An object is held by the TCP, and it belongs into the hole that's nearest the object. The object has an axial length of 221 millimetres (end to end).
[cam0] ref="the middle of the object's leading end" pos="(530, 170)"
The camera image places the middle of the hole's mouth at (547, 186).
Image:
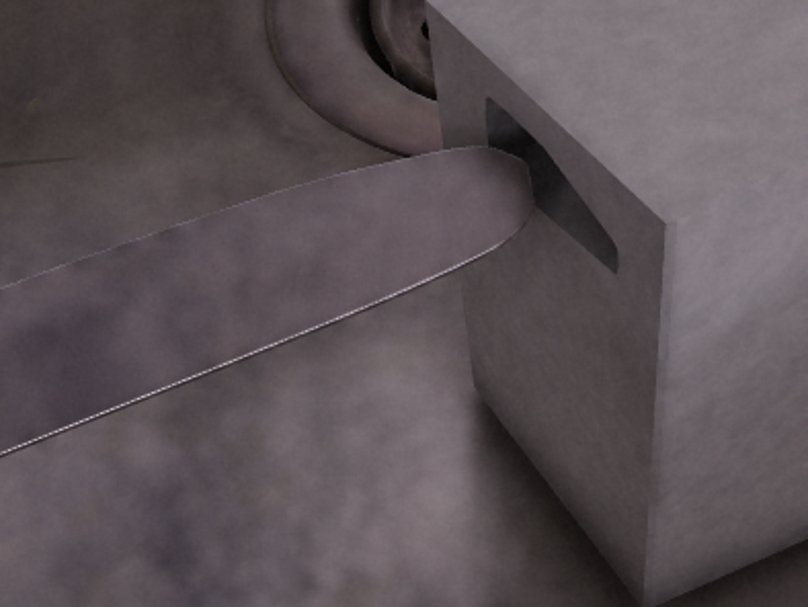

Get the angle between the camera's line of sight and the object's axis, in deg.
71°
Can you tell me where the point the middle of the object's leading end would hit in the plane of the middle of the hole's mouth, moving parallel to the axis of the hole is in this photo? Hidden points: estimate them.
(535, 168)
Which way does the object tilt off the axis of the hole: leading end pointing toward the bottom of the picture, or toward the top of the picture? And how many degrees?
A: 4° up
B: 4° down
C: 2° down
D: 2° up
B
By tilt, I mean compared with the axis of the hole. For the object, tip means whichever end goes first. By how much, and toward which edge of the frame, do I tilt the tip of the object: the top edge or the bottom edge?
4° toward the top edge
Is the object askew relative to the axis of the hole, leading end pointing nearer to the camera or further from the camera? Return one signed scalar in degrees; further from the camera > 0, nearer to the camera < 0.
-1
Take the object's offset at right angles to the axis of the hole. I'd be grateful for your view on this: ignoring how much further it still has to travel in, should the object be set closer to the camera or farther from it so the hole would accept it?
closer
